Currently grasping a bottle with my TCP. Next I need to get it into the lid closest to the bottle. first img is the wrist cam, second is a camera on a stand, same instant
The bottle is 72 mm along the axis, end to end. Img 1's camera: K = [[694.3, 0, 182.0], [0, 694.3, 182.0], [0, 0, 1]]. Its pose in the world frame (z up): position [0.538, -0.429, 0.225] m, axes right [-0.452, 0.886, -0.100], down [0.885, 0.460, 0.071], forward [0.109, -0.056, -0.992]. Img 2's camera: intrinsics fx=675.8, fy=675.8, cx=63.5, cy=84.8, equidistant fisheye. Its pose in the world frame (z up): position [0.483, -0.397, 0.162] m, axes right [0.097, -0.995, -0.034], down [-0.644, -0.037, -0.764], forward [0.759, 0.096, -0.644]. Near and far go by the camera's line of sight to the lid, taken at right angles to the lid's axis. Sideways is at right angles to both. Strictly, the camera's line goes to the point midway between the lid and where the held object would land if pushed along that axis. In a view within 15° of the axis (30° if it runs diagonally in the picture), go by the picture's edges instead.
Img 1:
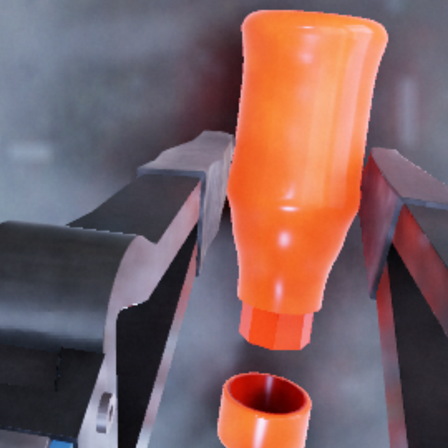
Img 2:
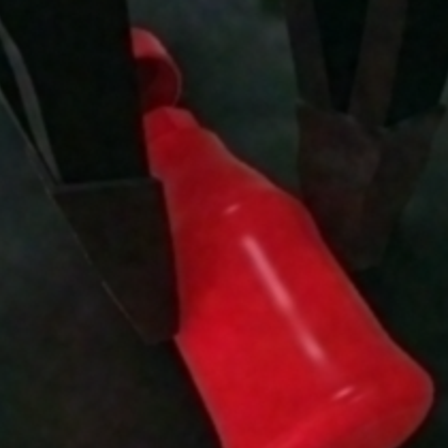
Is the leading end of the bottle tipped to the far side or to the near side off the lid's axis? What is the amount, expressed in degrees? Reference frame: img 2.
2° to the near side

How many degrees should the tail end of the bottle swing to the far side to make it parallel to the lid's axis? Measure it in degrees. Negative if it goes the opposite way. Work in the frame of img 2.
-2

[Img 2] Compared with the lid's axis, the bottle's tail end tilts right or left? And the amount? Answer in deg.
0°

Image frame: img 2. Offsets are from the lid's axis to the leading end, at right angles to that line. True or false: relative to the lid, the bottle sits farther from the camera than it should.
True

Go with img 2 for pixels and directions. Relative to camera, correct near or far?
Near
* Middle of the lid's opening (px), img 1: (267, 393)
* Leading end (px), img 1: (274, 336)
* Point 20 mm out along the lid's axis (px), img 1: (279, 311)
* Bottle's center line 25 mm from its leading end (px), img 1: (287, 231)
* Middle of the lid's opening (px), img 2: (137, 94)
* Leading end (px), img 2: (159, 138)
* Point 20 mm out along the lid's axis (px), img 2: (171, 151)
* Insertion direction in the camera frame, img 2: [-0.24, -0.52, 0.82]
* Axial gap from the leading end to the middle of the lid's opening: 12.9 mm
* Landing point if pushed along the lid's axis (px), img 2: (138, 102)
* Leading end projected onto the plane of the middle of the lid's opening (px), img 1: (266, 388)
